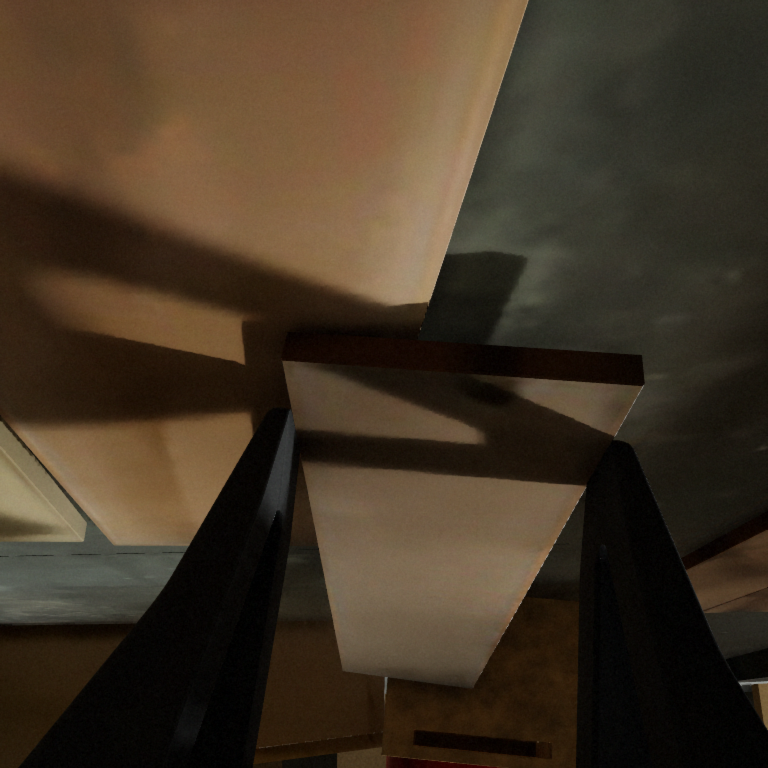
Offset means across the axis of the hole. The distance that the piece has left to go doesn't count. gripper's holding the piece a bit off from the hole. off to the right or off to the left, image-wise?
to the left
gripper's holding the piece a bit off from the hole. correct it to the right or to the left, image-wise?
to the right
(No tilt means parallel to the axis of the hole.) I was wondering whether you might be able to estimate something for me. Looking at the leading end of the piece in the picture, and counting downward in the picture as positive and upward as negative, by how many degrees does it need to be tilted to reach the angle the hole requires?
-6.0°
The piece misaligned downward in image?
No
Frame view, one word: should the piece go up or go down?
down
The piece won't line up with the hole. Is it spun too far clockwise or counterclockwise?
It's spun 2.0° too far clockwise.
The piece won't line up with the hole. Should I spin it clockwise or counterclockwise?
Spin it 2.0° counterclockwise.
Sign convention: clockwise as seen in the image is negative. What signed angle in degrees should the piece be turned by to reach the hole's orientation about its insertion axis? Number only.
2.0
